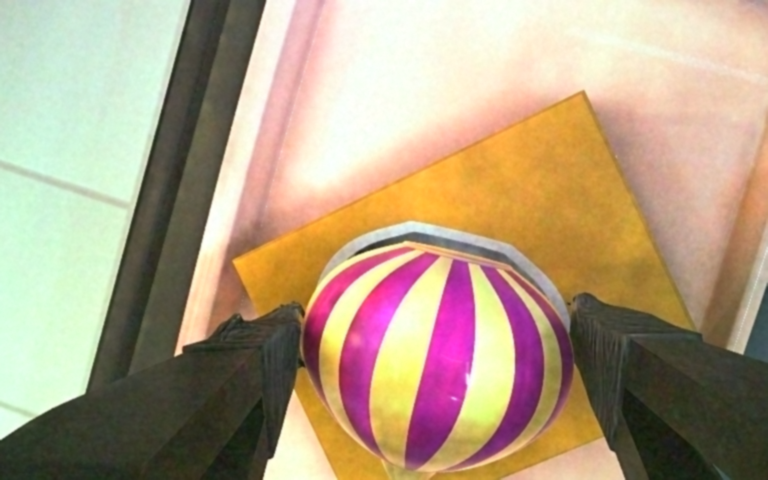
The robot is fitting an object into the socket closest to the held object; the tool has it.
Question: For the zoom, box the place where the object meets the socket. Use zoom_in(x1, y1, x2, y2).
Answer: zoom_in(220, 30, 670, 480)
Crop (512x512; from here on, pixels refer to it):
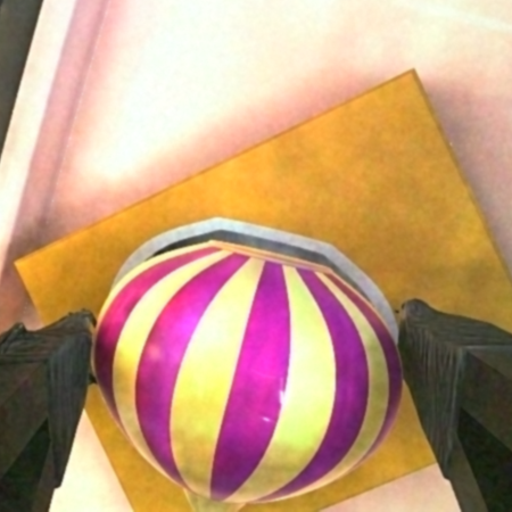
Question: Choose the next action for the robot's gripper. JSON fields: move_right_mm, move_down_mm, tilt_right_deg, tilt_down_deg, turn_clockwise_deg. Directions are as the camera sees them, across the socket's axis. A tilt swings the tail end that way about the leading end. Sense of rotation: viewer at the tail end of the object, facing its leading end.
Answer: {"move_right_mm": -0.3, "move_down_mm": 0.3, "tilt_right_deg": -7, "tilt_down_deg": 2, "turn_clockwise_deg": 0}
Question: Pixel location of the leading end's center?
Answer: (243, 365)
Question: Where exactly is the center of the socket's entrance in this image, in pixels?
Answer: (248, 340)
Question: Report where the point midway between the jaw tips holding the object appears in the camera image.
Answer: (245, 326)
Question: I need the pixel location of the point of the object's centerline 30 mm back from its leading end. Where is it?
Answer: (255, 406)
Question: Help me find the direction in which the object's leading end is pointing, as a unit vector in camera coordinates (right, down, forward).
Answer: [0.01, -0.05, 1.00]
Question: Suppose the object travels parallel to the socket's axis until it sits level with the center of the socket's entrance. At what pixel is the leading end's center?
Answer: (249, 338)
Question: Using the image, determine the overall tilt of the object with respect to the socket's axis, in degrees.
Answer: 7 degrees
